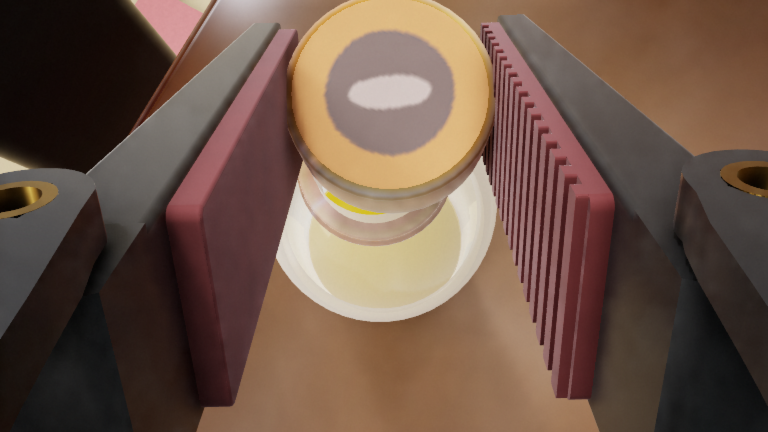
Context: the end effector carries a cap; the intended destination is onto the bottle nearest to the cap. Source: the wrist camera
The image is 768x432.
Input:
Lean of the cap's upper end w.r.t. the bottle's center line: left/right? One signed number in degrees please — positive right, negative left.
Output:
-1
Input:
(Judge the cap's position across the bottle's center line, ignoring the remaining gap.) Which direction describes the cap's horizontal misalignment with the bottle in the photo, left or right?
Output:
Right
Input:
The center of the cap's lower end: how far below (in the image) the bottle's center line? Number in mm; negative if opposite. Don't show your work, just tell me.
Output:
0
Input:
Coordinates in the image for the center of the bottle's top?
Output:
[374, 163]
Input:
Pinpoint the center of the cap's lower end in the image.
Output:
[391, 117]
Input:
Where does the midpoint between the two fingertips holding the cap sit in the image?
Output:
[390, 89]
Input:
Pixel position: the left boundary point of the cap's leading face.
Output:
[293, 117]
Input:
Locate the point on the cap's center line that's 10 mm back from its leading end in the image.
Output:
[390, 99]
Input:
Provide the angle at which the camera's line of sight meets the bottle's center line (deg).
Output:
13
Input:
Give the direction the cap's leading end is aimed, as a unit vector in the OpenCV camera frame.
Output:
[0.03, 0.13, 0.99]
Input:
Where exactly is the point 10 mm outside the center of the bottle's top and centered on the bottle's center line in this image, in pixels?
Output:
[372, 152]
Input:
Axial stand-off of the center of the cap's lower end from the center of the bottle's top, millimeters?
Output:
Hard to tell when looking along the axis: probably 32 to 48 mm. A look from the side would settle it.
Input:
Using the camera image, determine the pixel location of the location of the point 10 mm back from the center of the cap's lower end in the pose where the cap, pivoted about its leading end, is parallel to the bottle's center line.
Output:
[390, 98]
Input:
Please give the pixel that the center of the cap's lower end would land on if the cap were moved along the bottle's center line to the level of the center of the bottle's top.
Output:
[392, 164]
